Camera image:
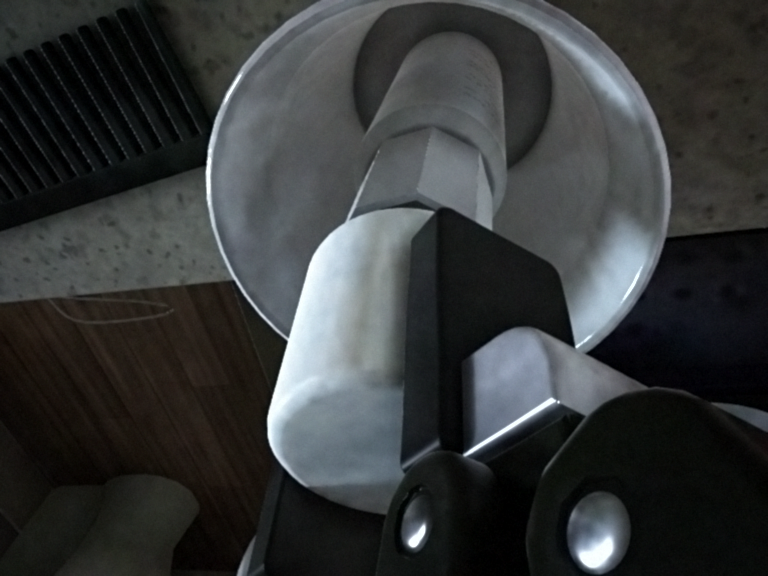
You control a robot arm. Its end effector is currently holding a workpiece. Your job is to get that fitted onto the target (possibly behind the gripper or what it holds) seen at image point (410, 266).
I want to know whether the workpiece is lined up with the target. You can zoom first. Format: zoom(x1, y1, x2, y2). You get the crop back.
zoom(180, 126, 630, 576)
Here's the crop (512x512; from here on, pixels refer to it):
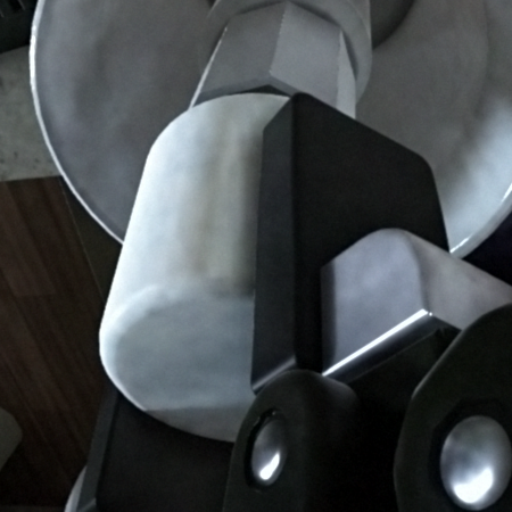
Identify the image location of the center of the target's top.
(262, 159)
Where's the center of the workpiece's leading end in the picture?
(259, 181)
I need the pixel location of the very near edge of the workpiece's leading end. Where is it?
(279, 89)
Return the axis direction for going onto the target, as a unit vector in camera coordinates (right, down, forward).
[0.15, -0.56, 0.81]
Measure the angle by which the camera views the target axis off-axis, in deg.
32.9
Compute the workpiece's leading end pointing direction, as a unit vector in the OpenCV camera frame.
[0.10, -0.67, 0.74]
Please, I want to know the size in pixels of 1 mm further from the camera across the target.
5.3
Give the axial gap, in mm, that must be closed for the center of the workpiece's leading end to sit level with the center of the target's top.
5.1 mm
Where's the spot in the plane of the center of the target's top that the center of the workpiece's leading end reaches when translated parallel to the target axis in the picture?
(263, 163)
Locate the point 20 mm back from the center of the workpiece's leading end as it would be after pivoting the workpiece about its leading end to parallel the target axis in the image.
(241, 268)
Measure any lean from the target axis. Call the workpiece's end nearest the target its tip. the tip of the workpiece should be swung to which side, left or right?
right
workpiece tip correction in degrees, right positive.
3.9
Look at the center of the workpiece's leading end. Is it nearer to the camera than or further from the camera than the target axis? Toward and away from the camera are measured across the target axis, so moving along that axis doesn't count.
further
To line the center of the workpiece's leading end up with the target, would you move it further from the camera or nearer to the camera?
nearer
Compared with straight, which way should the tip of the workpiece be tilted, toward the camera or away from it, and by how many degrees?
Away from the camera, 7.2°
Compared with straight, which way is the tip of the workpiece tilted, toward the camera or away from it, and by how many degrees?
Toward the camera, 7.2°
